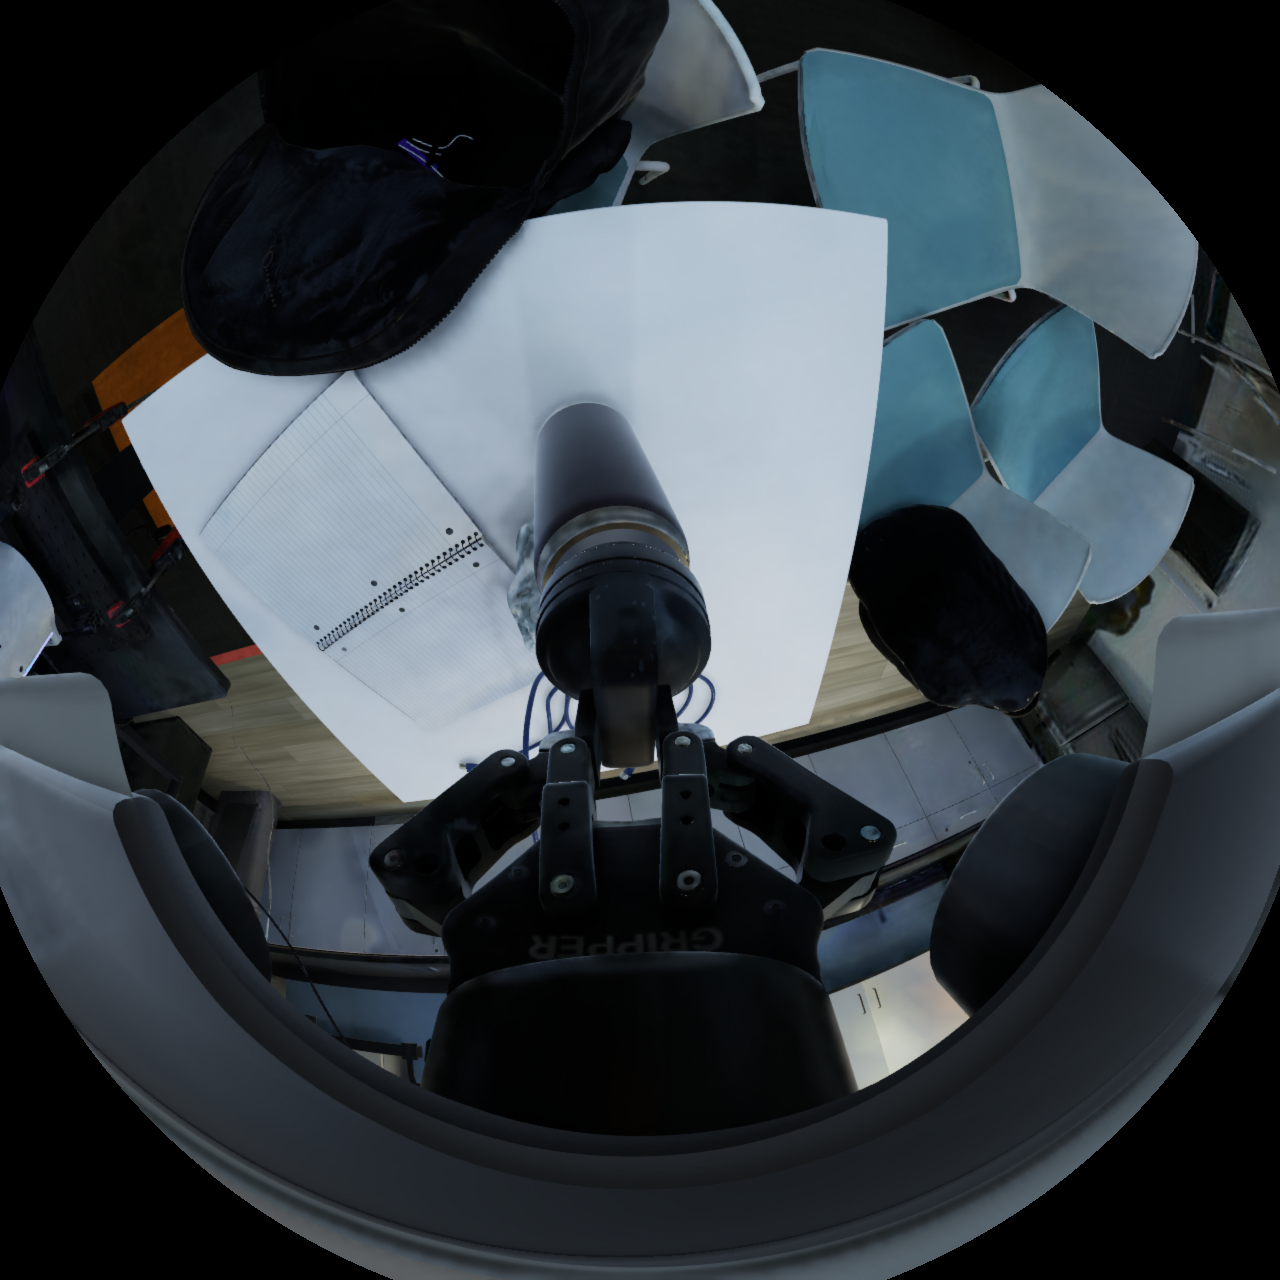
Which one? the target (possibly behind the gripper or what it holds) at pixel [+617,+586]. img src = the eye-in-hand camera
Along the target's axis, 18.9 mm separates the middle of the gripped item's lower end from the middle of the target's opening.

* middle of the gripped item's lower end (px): (621, 602)
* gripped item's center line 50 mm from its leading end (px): (624, 681)
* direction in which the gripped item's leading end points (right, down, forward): [-0.05, -0.70, 0.72]
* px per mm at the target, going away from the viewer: 1.5
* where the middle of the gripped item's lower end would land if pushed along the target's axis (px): (616, 578)
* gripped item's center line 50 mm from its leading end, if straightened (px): (640, 680)
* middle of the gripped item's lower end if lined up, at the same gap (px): (622, 610)
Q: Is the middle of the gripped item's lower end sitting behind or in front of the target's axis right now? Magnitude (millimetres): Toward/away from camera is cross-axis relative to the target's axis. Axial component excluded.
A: in front, 5.2 mm
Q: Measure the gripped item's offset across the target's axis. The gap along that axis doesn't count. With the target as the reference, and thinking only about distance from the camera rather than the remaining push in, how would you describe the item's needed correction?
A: Further from the camera
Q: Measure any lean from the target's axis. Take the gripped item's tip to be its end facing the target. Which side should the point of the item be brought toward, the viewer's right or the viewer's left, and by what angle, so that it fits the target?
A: The viewer's left, 7°
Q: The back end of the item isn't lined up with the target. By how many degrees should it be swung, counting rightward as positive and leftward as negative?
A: +7°
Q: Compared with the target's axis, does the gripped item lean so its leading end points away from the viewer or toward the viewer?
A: away
